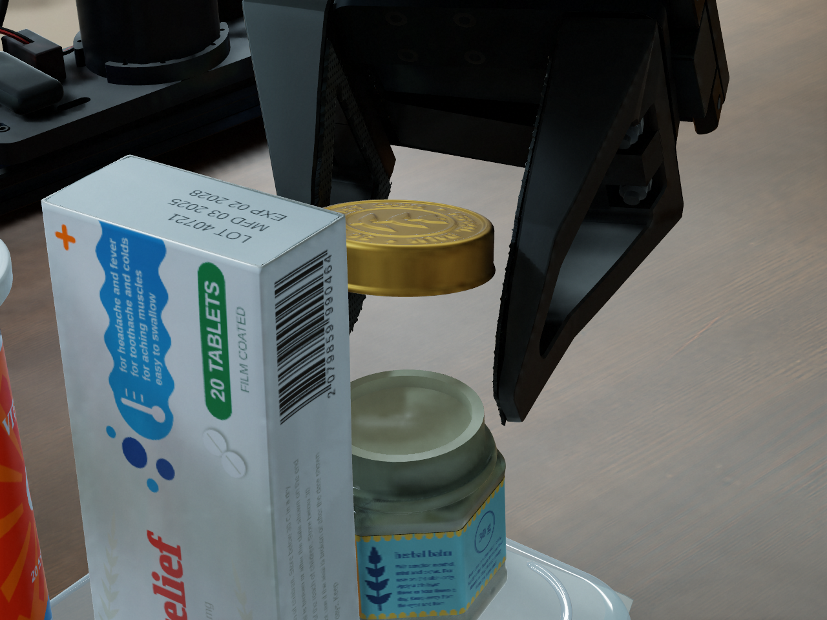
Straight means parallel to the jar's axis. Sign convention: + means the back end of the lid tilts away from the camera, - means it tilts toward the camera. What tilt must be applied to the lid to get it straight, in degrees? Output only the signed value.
-14
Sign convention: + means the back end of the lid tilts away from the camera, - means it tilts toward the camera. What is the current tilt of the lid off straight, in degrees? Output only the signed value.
+14
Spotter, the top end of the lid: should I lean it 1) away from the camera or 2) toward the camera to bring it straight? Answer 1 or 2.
2
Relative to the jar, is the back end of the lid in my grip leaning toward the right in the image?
Yes
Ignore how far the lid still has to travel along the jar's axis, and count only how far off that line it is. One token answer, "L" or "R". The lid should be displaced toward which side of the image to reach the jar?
L
